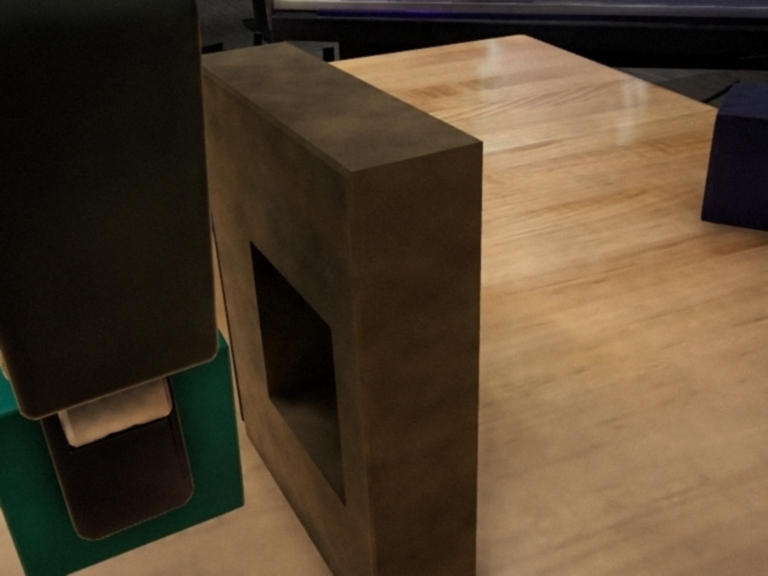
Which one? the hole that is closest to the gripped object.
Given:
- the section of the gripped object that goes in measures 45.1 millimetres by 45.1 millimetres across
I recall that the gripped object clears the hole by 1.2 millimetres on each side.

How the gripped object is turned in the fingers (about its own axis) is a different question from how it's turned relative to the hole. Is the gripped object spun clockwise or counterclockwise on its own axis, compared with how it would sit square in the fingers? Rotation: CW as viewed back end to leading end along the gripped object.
Clockwise
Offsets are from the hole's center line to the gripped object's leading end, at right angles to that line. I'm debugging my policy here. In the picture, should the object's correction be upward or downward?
Downward
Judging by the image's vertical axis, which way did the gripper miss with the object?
Up
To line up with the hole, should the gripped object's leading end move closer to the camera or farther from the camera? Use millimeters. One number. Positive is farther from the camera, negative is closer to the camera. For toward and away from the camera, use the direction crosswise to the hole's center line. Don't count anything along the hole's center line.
5
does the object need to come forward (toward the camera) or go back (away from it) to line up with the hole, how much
back, 5 mm
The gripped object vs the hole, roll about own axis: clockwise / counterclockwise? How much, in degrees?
8° clockwise
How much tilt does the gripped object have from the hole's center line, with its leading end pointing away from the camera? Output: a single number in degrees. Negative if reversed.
1
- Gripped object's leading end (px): (201, 365)
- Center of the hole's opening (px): (295, 368)
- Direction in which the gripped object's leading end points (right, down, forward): [0.88, -0.26, 0.40]
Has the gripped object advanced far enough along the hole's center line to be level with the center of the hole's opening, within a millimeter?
No
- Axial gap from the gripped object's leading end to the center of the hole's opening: 21 mm
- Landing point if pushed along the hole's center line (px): (291, 337)
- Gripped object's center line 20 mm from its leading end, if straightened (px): (108, 394)
